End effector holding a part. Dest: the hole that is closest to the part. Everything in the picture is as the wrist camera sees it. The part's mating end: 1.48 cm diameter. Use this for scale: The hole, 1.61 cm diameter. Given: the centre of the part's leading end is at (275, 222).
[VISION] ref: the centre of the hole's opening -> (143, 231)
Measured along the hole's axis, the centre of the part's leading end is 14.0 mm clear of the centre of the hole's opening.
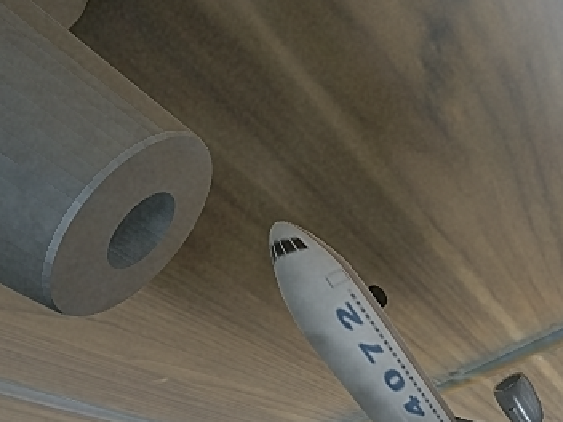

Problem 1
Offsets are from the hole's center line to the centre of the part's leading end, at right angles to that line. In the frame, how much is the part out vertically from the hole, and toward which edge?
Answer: 15.5 mm, toward the top edge
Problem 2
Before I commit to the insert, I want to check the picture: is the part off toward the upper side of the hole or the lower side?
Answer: It's off toward the upper side in the picture.
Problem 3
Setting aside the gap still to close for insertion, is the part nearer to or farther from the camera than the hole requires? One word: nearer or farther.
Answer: nearer
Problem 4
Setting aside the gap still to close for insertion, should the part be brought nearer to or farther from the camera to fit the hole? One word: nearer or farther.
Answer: farther
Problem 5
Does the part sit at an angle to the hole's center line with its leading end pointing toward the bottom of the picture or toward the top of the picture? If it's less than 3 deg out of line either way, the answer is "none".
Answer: up
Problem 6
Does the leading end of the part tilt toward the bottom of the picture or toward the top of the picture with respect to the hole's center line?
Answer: up
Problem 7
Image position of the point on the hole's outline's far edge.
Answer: (161, 239)
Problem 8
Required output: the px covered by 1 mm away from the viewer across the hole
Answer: 2.7
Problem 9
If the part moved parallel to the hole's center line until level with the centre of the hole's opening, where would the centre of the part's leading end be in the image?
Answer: (193, 157)
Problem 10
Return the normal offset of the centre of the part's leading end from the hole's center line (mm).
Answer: 15.5
